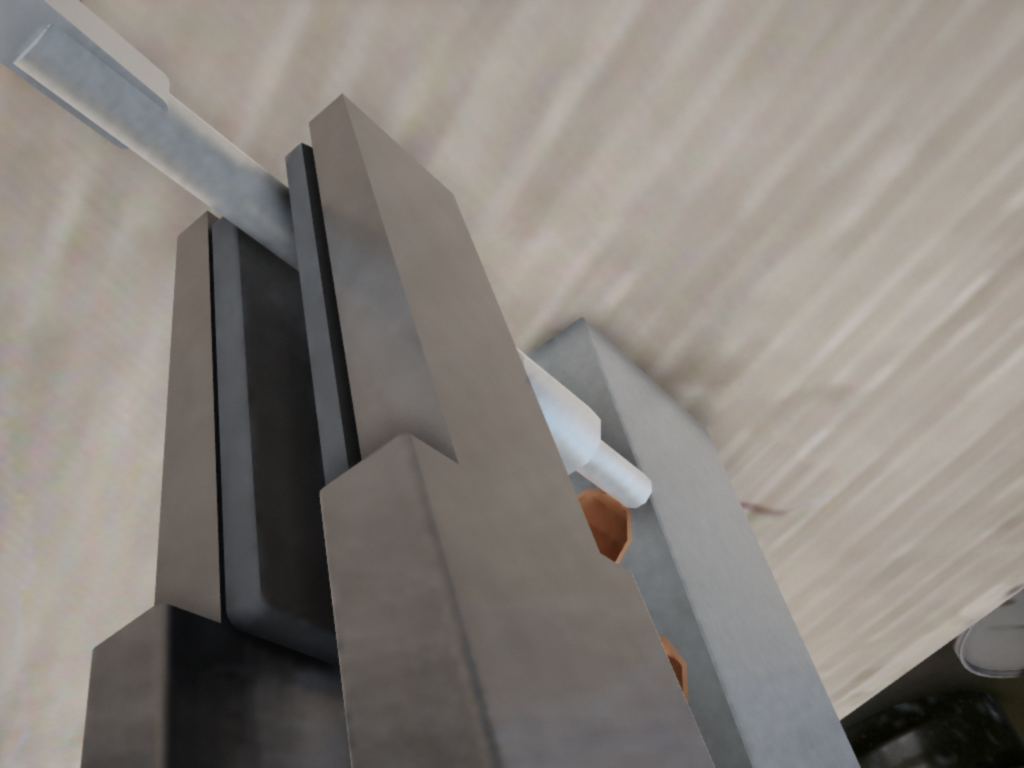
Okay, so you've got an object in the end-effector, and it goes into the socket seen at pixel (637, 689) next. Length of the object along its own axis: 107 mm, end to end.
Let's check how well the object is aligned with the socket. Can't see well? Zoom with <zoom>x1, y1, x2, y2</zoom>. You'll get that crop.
<zoom>320, 148, 940, 768</zoom>
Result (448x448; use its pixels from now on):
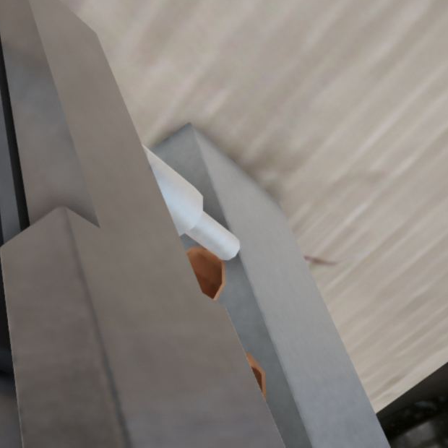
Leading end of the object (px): [228, 247]
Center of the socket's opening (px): [229, 391]
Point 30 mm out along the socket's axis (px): [119, 337]
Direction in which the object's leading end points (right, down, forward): [0.59, 0.46, 0.66]
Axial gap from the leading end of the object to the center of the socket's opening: 6.8 mm
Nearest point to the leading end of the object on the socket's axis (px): [207, 380]
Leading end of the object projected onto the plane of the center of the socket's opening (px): [247, 262]
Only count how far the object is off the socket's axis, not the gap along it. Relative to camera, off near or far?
Far
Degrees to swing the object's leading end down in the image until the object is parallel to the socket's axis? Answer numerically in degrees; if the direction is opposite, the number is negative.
-1
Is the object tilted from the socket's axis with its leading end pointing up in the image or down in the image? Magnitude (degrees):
1° down
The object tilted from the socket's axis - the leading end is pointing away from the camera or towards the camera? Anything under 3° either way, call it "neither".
neither
